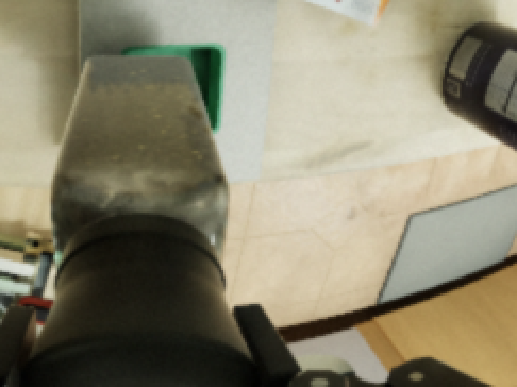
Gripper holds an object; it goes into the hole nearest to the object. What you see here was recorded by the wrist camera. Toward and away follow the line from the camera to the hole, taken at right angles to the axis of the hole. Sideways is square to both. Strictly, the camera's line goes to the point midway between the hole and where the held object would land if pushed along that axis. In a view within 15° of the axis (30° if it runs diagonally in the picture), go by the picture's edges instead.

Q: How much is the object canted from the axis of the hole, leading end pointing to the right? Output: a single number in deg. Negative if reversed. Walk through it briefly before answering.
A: Leading end at [137, 101]
50 mm back along its center line: [138, 149]
If it were straight, that would be at [154, 146]
The difference has a component of 15.7 px to the left
At about 2.38 px/mm, that's 15.7 / 2.38 = 6.6 mm
Its tail end leans asin(6.6 / 50) = 8° that way, so its leading end points to the right
Answer: 8
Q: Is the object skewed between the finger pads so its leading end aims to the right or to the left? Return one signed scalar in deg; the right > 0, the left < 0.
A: 1
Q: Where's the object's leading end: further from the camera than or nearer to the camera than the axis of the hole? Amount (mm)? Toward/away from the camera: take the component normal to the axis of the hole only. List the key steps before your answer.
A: Leading end at [137, 101], hole at [172, 93]
Gap along the axis ≈ 16.8 mm
Pushed straight in, it lands at [133, 89]
Its miss has a component of 19.7 px nearer to the camera
Scale that way ≈ 1.66 px/mm
Offset = 19.7 / 1.66 = 11.9 mm
Answer: Nearer, 11.9 mm
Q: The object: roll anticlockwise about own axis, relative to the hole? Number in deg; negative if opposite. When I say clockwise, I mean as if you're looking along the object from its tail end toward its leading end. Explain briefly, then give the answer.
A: Across its leading end, its midline runs from [86, 100] to [188, 101]
Matched to the hole, that would run from [86, 100] to [188, 101]
So it's rolled about 0°
Answer: 0
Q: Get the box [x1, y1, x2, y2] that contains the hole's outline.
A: [123, 46, 222, 138]
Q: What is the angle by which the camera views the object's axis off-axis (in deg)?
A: 24°
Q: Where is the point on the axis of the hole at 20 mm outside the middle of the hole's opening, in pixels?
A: [180, 108]
